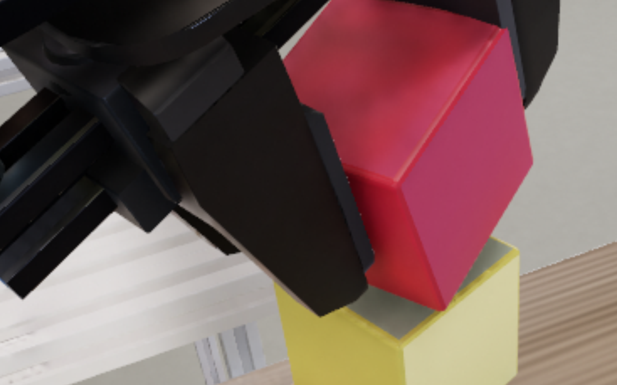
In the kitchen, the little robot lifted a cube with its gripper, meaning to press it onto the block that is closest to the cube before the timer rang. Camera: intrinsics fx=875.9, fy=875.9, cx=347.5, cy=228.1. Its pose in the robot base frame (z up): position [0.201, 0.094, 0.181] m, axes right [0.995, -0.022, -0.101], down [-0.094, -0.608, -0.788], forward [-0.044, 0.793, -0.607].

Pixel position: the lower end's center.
(413, 210)
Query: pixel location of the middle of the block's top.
(393, 255)
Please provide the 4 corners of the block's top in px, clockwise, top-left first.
(265, 264), (389, 182), (523, 247), (398, 348)
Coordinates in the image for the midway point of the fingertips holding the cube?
(392, 169)
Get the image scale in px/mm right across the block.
6.1
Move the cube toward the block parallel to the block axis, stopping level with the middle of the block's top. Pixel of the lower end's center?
(415, 244)
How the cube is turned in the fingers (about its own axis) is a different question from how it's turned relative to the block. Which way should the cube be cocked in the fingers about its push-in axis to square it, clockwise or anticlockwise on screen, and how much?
clockwise, 8.5°
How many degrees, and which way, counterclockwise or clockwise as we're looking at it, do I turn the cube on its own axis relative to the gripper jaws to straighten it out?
8.5 degrees clockwise
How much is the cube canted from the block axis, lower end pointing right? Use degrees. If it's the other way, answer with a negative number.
10.7
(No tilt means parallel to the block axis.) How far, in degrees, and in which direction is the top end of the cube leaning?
10.7° to the left
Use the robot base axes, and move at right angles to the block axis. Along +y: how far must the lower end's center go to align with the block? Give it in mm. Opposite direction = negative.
-2.5
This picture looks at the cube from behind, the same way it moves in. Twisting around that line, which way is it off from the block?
Counterclockwise.
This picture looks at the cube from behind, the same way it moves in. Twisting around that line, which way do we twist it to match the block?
Clockwise.
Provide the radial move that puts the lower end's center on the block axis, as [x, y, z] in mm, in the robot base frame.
[-3.9, -2.5, 0.0]
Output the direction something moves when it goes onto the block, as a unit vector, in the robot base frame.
[0.00, 0.00, -1.00]
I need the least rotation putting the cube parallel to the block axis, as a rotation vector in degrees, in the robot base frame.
[-14, 11, 0]
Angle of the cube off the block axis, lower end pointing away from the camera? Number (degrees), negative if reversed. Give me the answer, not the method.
14.2
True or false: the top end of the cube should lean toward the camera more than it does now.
False
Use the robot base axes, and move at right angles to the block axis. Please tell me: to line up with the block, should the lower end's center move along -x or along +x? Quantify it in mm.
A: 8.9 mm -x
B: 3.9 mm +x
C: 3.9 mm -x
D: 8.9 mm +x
C
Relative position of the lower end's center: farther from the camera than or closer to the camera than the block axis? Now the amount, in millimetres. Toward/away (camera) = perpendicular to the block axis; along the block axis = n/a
2.6 mm farther
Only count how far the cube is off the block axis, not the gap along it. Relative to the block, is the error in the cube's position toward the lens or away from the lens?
Away from the lens
